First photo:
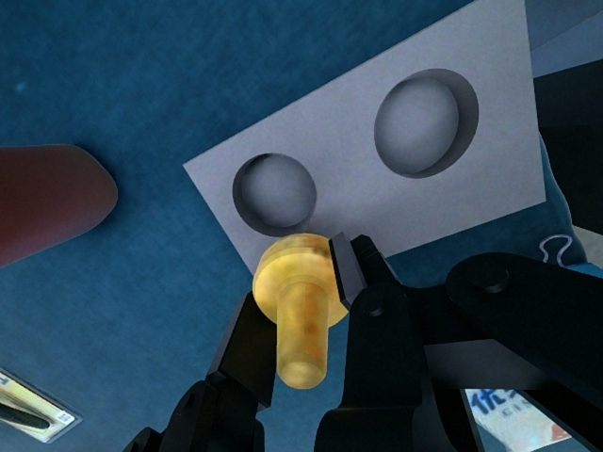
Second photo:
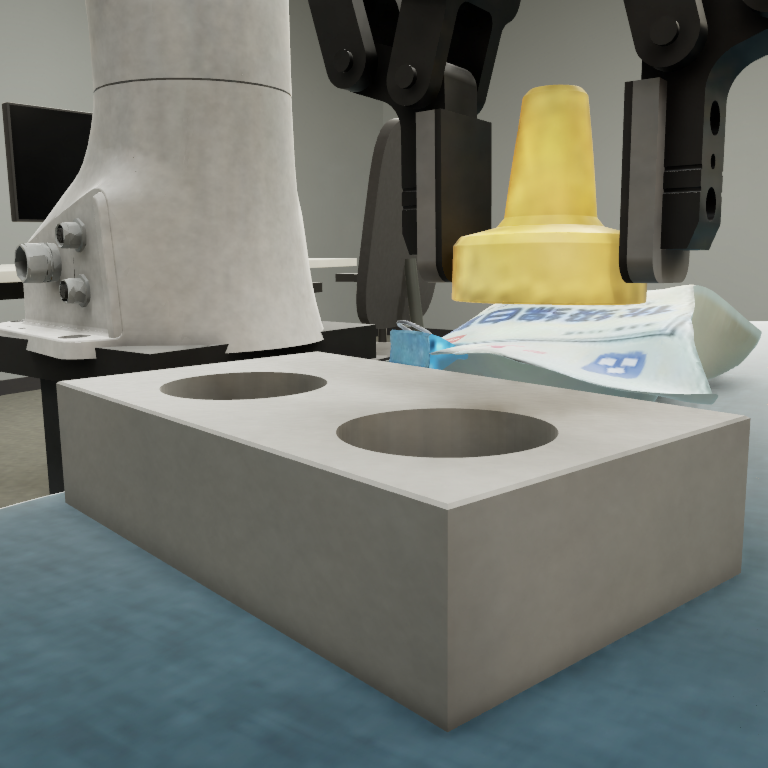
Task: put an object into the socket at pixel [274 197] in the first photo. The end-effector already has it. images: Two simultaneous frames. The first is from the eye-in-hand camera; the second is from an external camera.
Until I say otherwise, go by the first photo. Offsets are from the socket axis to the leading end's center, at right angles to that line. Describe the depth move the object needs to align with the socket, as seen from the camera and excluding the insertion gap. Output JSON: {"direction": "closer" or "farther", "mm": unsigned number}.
{"direction": "closer", "mm": 23.1}

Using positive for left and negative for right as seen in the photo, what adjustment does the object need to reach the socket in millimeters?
+24.8 mm

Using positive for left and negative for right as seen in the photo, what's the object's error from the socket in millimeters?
-24.8 mm

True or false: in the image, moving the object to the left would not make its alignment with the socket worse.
True
